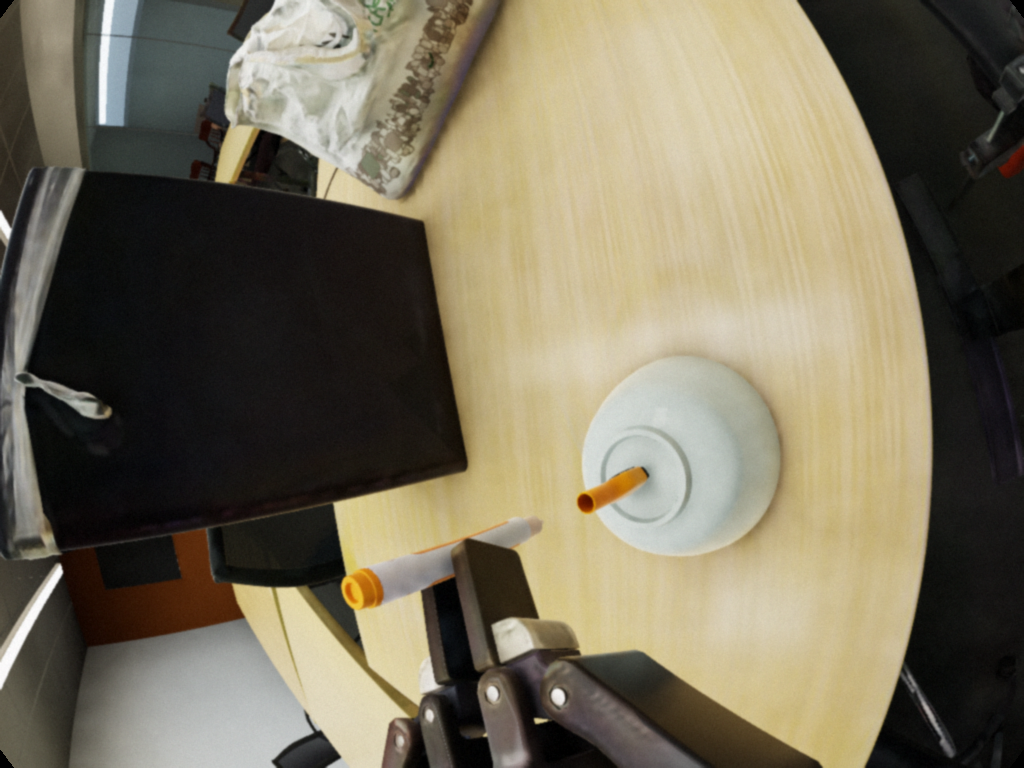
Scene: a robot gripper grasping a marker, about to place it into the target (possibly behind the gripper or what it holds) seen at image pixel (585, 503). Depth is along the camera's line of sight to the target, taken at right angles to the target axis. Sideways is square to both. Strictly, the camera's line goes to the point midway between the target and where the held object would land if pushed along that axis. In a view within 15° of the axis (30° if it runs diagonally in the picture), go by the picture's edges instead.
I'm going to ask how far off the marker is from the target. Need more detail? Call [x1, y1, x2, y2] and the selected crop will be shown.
[450, 450, 600, 600]
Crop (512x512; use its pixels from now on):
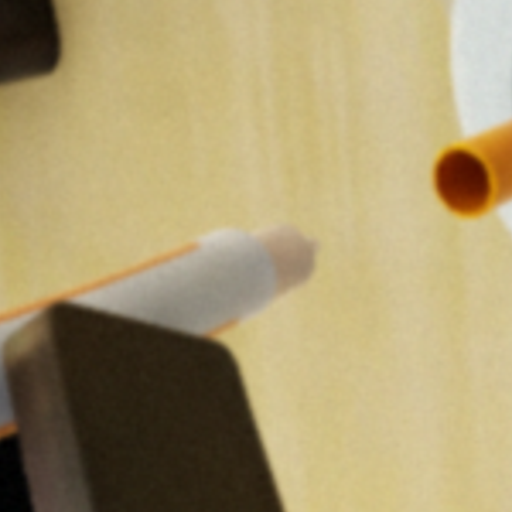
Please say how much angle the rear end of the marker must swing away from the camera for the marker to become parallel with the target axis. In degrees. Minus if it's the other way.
14
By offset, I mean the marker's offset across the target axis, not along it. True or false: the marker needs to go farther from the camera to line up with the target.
False
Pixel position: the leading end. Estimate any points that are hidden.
(314, 244)
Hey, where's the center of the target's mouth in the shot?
(462, 182)
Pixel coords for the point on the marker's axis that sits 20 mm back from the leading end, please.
(226, 284)
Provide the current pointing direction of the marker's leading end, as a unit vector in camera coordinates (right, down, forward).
[0.53, 0.06, 0.85]
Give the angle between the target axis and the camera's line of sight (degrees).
38°
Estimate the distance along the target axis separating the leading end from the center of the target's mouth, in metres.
0.0274 m
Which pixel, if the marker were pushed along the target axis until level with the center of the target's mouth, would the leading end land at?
(449, 185)
